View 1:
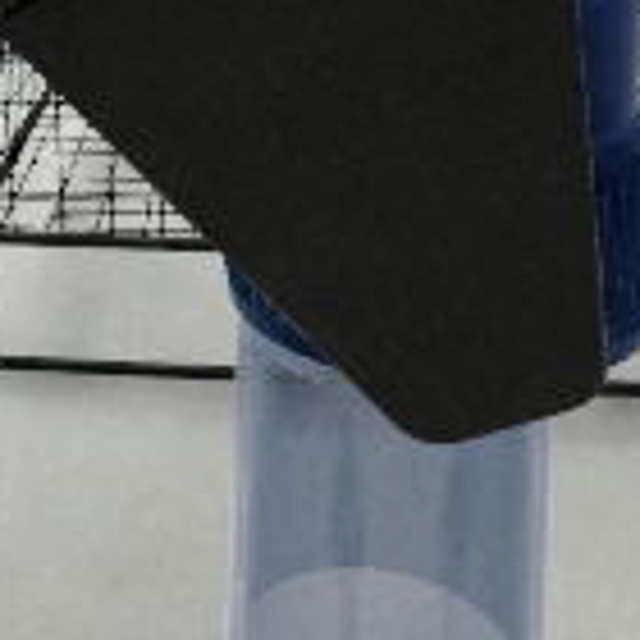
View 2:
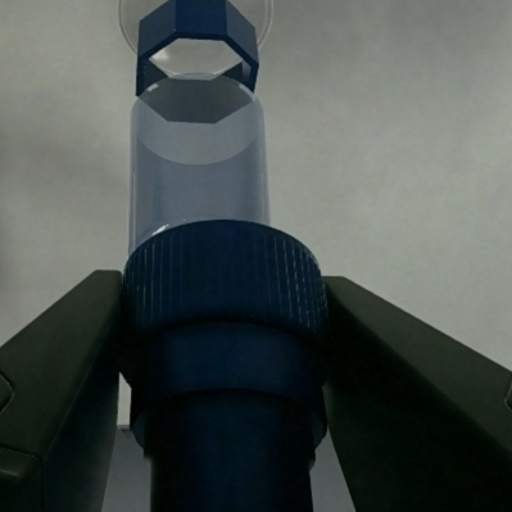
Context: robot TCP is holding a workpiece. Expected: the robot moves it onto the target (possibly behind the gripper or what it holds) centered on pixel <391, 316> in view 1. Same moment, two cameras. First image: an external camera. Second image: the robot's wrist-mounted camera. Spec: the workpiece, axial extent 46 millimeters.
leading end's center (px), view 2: x=220, y=280
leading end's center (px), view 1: x=431, y=288
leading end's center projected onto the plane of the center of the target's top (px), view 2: x=220, y=274
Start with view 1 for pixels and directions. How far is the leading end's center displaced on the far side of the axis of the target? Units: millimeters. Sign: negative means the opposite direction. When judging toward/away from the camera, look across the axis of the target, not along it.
3.0
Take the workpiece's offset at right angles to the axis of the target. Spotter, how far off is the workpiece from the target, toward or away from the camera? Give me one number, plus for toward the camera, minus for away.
-3.0 mm
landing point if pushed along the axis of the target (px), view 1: x=430, y=300
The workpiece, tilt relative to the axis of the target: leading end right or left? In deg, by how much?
1° right
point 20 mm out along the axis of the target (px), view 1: x=402, y=28
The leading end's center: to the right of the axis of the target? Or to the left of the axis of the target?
right
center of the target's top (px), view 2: x=199, y=264
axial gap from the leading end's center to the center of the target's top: 0.9 mm
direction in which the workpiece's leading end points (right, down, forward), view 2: [0.04, -0.67, 0.74]
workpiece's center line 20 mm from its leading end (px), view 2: x=226, y=418
